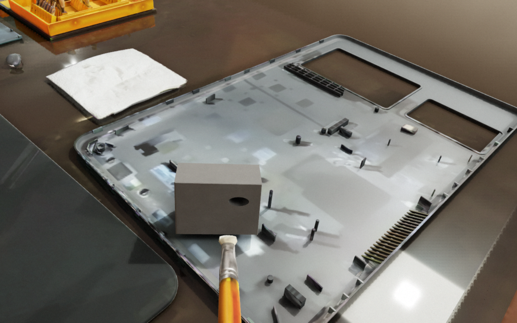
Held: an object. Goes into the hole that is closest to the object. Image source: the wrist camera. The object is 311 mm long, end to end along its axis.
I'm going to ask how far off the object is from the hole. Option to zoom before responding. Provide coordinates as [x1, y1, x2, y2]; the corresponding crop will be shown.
[160, 170, 310, 320]
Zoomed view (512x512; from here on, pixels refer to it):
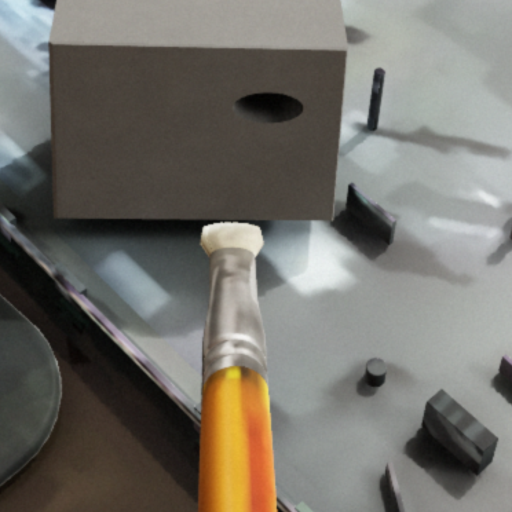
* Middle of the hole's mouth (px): (268, 108)
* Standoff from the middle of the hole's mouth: 40.3 mm
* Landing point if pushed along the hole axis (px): (229, 86)
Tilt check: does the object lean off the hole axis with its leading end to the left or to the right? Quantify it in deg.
Left, 0.3°
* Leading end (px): (231, 224)
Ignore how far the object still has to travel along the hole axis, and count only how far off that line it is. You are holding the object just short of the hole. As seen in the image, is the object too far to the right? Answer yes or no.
No
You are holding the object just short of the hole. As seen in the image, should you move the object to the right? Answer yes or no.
Yes
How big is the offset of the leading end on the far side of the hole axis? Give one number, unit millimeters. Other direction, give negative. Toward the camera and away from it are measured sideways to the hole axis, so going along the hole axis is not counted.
-5.1
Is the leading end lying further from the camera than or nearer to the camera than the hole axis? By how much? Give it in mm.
Nearer, 5.1 mm
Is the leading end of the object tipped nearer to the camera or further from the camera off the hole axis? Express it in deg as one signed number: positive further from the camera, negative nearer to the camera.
8.5
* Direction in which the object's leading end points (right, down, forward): [-0.08, -0.34, 0.94]
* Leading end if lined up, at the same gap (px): (276, 247)
